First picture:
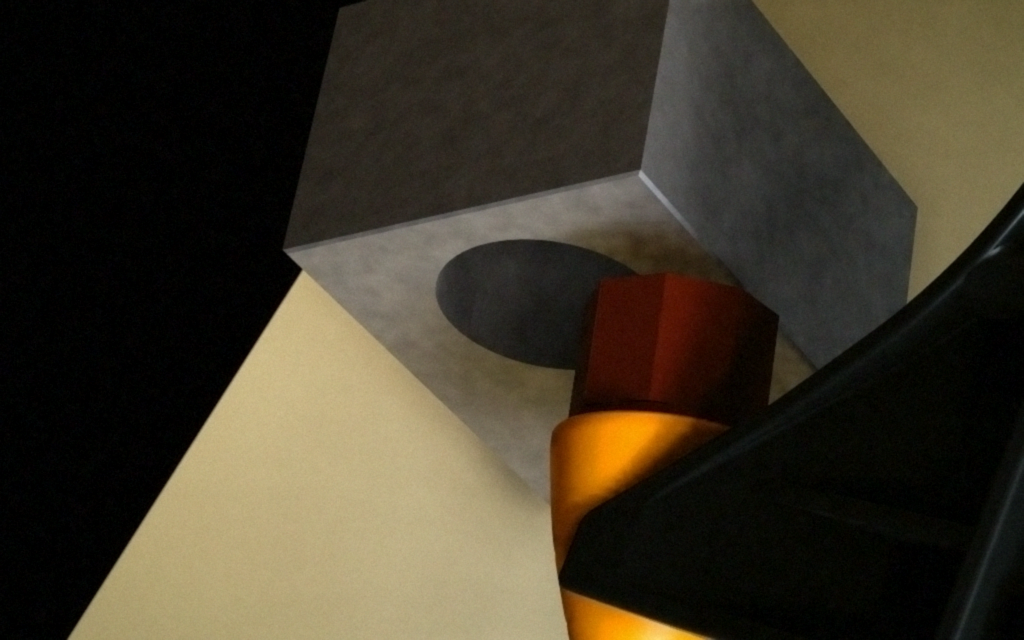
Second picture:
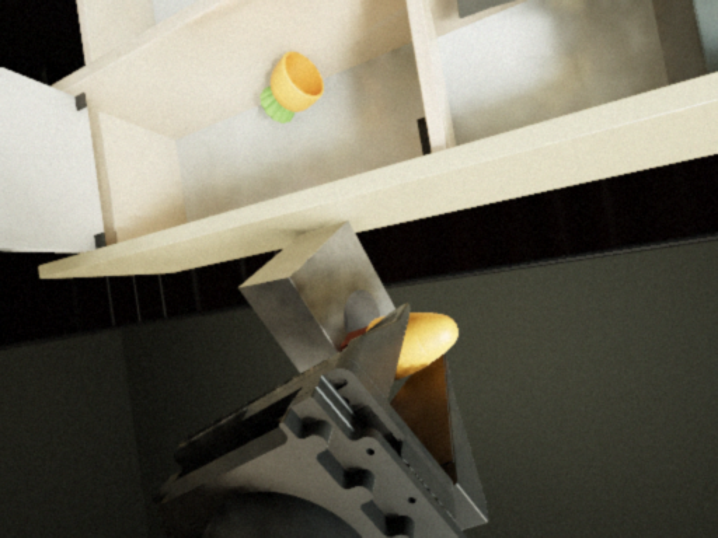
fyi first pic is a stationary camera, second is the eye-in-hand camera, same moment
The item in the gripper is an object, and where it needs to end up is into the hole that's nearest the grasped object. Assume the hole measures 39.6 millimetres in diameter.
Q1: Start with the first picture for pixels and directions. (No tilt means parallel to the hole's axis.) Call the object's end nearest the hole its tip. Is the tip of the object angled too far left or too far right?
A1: Too far left
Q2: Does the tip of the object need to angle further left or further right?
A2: Further right
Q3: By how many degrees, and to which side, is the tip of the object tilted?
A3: 2° to the left
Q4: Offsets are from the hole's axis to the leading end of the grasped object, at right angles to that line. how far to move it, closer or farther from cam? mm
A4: farther, 22.8 mm
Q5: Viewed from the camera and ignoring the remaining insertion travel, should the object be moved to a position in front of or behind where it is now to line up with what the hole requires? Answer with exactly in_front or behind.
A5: behind
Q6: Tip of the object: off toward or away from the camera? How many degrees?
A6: Toward, 14°
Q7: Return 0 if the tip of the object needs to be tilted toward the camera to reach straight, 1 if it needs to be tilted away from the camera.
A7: 1
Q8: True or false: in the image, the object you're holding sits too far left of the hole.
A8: False
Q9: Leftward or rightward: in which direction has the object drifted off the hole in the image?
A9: Rightward
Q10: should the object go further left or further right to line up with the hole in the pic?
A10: further left
